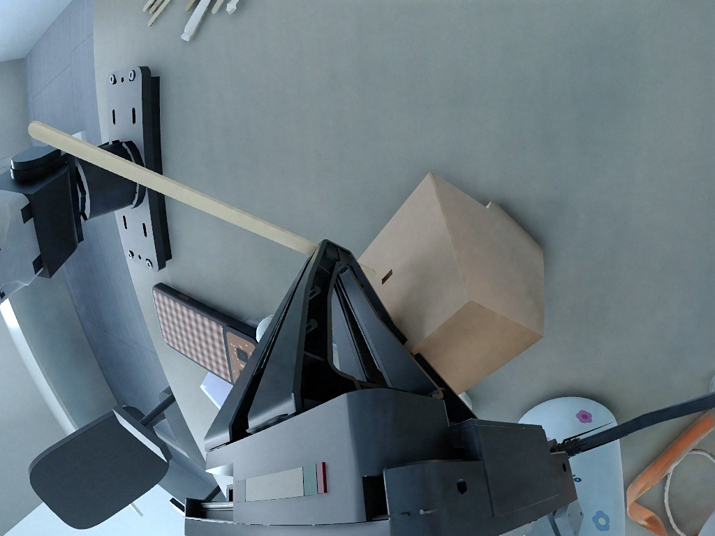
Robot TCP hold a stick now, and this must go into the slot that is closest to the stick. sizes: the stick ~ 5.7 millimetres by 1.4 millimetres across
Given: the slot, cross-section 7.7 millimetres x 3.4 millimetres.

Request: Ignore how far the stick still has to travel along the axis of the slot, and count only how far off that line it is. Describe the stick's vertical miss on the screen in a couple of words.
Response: Too far down

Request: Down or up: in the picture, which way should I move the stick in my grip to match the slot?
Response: up

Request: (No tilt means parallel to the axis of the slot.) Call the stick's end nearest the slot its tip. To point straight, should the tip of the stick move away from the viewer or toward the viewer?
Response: toward

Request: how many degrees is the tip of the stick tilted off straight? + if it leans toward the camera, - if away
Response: -15°

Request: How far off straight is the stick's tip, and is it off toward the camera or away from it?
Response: 15°, away from the camera
